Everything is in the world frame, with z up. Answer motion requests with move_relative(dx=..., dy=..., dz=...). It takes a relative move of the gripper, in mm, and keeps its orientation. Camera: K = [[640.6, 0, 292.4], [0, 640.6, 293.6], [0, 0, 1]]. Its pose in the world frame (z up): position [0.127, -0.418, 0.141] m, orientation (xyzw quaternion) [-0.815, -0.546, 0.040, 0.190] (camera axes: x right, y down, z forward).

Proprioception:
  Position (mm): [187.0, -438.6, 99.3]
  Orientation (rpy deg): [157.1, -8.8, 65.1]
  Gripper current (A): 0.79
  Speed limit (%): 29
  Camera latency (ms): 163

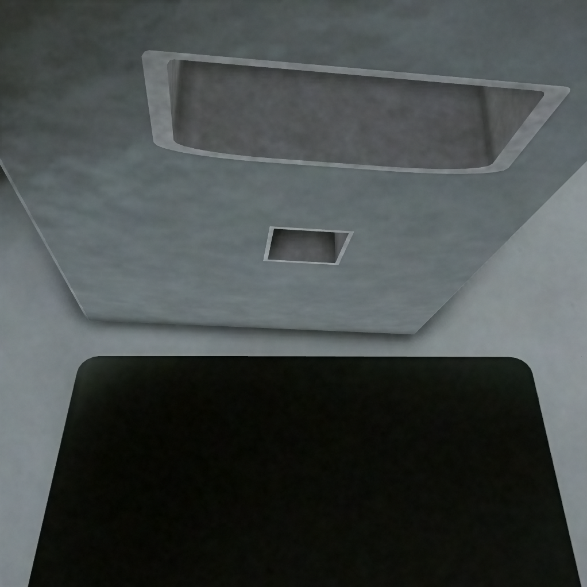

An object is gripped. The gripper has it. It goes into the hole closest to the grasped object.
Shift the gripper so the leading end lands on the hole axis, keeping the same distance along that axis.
move_relative(dx=2.2, dy=4.9, dz=-1.8)
